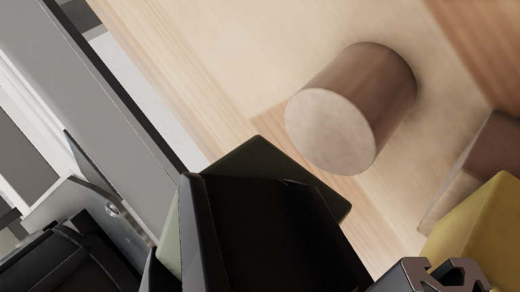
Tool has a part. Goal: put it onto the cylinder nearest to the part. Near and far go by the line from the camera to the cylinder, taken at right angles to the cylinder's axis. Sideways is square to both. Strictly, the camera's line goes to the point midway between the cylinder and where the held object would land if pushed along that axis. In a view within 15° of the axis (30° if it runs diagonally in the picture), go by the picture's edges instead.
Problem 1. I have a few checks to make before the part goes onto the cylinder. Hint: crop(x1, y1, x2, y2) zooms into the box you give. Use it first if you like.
crop(200, 0, 480, 280)
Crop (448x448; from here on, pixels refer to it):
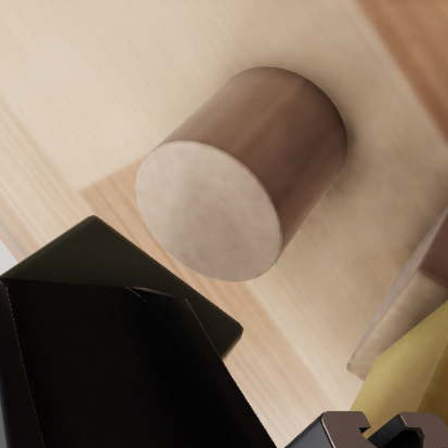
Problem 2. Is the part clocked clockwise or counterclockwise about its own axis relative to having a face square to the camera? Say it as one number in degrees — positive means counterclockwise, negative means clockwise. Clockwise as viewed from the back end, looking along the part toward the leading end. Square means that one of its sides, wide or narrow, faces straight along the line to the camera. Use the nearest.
11
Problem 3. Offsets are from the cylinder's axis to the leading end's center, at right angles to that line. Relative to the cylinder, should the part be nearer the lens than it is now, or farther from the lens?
Nearer
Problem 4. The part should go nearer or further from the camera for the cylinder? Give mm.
Nearer, 2.4 mm.
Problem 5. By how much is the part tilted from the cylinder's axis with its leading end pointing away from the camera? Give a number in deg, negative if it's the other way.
12
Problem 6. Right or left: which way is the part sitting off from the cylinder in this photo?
right
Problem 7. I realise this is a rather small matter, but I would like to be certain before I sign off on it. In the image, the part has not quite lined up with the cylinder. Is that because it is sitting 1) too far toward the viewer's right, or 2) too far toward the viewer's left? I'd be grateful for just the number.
1
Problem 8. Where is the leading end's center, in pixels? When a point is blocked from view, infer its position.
(134, 326)
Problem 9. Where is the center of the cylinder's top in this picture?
(204, 215)
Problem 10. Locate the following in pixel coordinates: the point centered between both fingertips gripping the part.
(32, 361)
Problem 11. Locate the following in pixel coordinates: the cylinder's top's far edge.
(169, 256)
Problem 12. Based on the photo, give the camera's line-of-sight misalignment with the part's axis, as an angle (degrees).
44°
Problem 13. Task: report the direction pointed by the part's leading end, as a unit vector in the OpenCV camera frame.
[0.54, -0.40, 0.74]
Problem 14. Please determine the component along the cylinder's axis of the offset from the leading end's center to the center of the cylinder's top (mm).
24.7 mm
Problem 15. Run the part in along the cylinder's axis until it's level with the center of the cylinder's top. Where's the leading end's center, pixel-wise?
(212, 236)
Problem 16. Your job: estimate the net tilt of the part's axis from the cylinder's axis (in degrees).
13°
